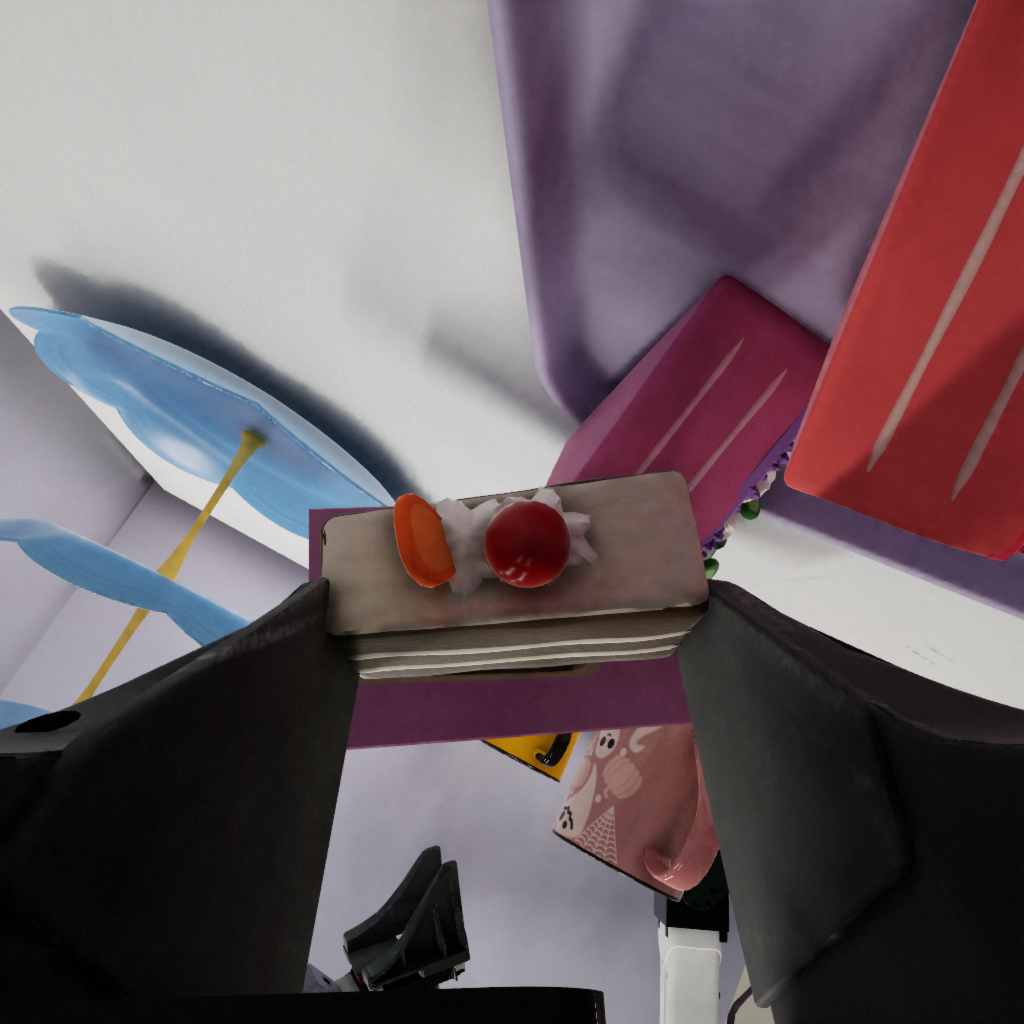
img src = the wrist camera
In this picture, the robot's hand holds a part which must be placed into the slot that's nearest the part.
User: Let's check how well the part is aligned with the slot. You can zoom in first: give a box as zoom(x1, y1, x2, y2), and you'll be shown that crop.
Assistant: zoom(230, 390, 680, 840)
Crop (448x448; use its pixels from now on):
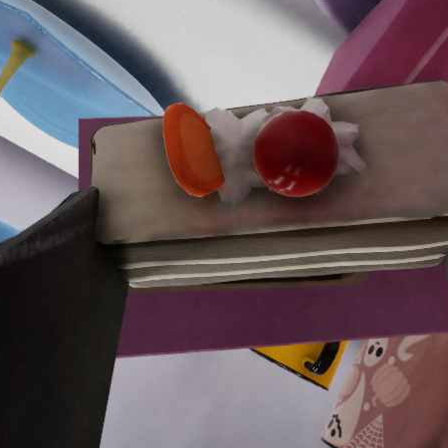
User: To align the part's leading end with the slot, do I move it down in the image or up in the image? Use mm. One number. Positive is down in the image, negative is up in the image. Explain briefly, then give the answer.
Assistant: Leading end at (279, 219), slot at (244, 237)
Gap along the axis ≈ 70.4 mm
Pushed straight in, it lands at (250, 252)
Its miss has a component of 14.7 px down in the image
Scale that way ≈ 3.31 px/mm
Offset = 14.7 / 3.31 = 4.4 mm
=> -4.4
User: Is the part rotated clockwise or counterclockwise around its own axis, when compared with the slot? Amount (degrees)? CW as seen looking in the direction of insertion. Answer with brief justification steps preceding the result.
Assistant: Across its leading end, its midline runs from (127, 234) to (428, 205)
Matched to the slot, that would run from (127, 231) to (428, 208)
So it's rolled about 1° counterclockwise
=> 1° counterclockwise
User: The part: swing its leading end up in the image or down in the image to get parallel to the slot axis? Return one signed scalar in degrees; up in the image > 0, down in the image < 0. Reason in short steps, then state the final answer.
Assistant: Leading end at (279, 219)
50 mm back along its center line: (280, 128)
If it were straight, that would be at (320, 172)
The difference has a component of 44.4 px up in the image
At about 6.47 px/mm, that's 44.4 / 6.47 = 6.9 mm
Its rear end leans asin(6.9 / 50) = 8° that way, so its leading end points down in the image
=> 8
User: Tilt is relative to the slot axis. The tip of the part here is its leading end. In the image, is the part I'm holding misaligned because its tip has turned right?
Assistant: Yes
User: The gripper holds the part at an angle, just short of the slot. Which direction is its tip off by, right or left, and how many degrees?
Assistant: Right, 7 degrees
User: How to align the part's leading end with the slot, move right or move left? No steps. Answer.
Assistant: left
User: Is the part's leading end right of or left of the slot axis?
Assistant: right
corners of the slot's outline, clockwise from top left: (131, 194), (348, 184), (356, 278), (133, 292)
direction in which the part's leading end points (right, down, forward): [-0.01, 0.40, 0.92]
